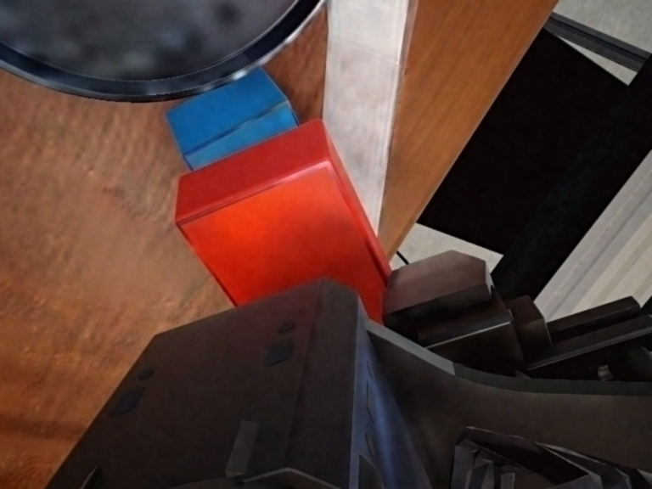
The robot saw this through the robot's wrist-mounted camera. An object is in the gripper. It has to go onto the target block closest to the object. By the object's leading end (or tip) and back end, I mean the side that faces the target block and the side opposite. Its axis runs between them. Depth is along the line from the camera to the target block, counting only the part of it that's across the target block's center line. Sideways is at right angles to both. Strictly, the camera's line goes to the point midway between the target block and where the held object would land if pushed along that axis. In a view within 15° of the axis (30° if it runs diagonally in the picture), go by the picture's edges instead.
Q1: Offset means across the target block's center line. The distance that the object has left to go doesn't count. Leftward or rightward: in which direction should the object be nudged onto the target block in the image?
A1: Leftward
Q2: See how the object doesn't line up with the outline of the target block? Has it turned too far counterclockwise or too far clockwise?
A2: counterclockwise
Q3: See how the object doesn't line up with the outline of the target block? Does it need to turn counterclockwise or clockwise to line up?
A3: clockwise
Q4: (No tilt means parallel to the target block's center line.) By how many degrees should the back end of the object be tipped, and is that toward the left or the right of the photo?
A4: 14°, toward the right.
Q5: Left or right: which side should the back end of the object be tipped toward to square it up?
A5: Right
